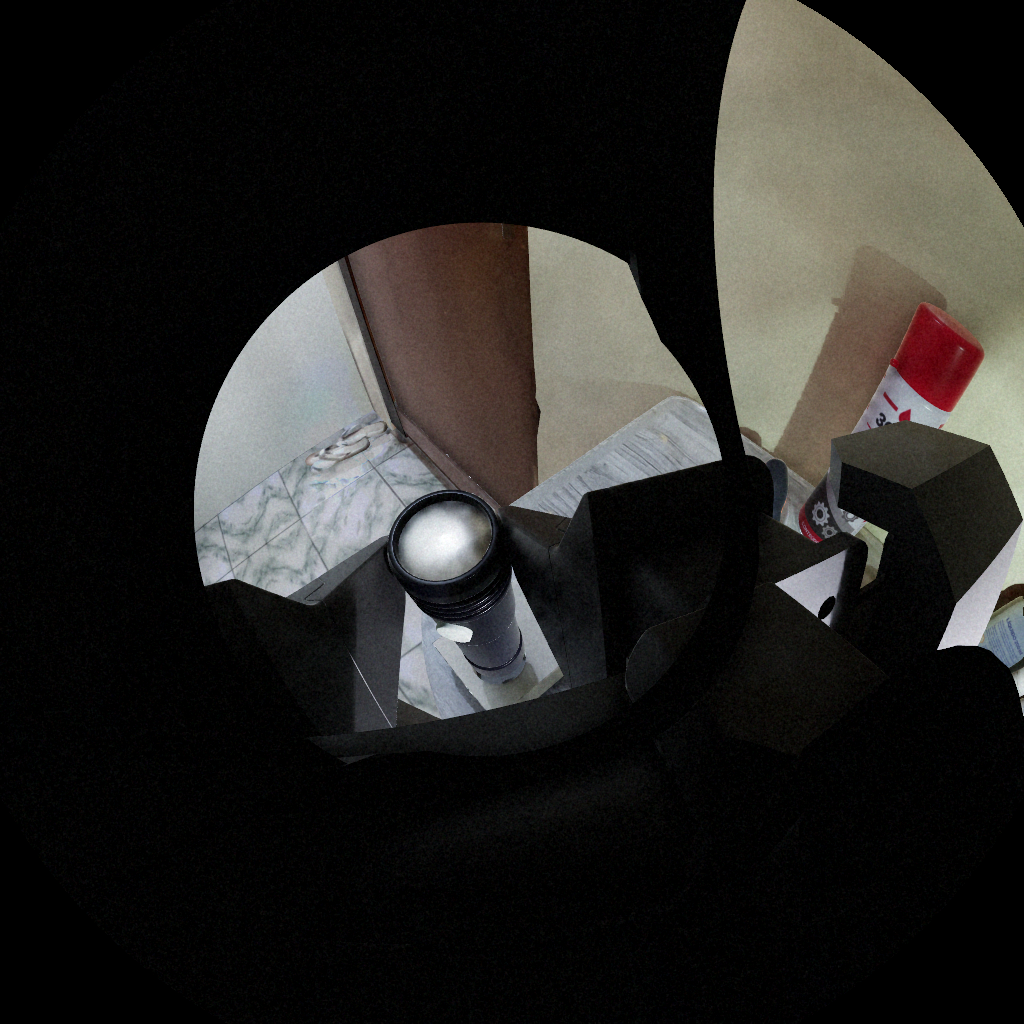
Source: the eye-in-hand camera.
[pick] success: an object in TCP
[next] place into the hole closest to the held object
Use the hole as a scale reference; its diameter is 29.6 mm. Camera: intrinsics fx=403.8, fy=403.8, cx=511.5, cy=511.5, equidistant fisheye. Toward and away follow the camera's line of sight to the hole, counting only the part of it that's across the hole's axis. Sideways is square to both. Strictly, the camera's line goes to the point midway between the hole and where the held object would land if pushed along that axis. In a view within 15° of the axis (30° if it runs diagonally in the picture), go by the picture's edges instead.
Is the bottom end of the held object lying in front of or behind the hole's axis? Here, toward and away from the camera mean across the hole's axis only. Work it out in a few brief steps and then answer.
Bottom at (495, 650), hole at (497, 657)
Gap along the axis ≈ 20.6 mm
Pushed straight in, it lands at (500, 660)
Its miss has a component of 4.3 px toward the viewer
Scale that way ≈ 1.8 px/mm
Offset = 4.3 / 1.8 = 2.4 mm
=> in front

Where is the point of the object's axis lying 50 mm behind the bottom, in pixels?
(477, 613)

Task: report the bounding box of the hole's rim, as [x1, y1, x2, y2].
[469, 631, 525, 684]

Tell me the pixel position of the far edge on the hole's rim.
(487, 633)

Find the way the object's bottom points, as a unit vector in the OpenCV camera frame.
[0.09, 0.58, 0.81]

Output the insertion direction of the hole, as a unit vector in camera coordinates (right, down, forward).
[0.08, 0.58, 0.81]

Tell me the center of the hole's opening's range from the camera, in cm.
21.7 cm
